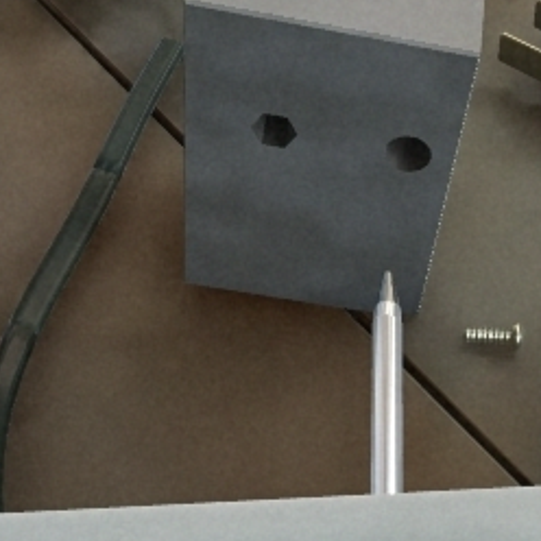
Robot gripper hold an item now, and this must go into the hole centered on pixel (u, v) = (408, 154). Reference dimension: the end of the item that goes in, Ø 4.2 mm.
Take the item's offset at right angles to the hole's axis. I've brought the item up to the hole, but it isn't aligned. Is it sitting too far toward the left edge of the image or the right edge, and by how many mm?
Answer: The left edge, 1 mm

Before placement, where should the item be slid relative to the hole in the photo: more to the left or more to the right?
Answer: It should be slid more to the right.

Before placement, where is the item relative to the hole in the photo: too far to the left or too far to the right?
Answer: It's too far to the left.

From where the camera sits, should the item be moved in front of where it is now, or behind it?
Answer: in front

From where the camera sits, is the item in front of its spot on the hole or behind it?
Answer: behind

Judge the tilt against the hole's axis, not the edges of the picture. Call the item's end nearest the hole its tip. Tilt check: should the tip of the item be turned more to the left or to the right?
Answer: right

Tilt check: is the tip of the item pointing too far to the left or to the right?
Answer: left

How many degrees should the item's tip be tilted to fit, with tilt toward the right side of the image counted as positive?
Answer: 5°
